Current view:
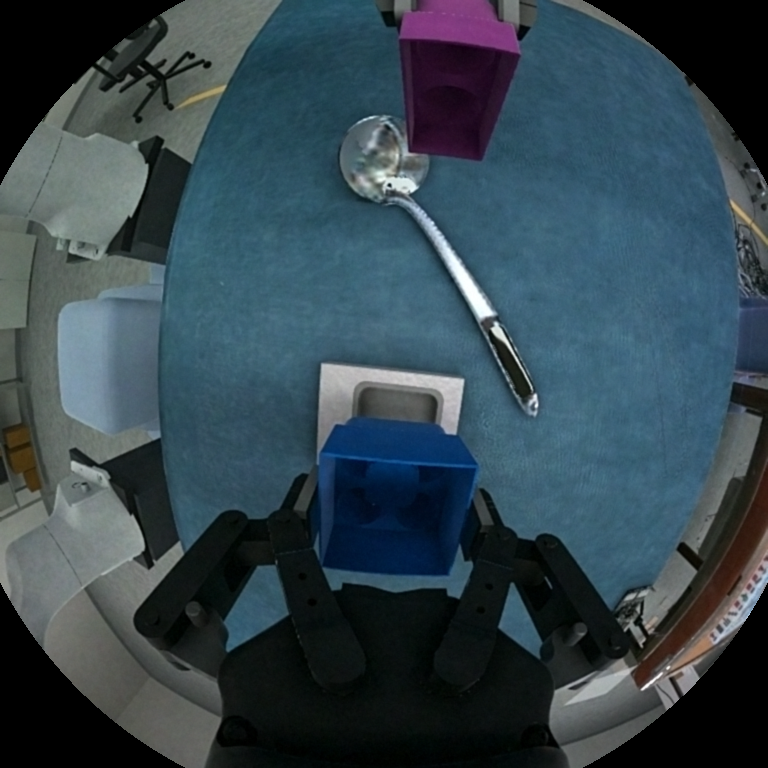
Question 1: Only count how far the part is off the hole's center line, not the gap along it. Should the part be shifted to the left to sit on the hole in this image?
Yes

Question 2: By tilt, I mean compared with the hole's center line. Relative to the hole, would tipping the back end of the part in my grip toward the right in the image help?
No

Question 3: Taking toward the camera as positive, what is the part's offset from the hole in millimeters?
-5 mm

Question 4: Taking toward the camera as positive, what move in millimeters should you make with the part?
5 mm
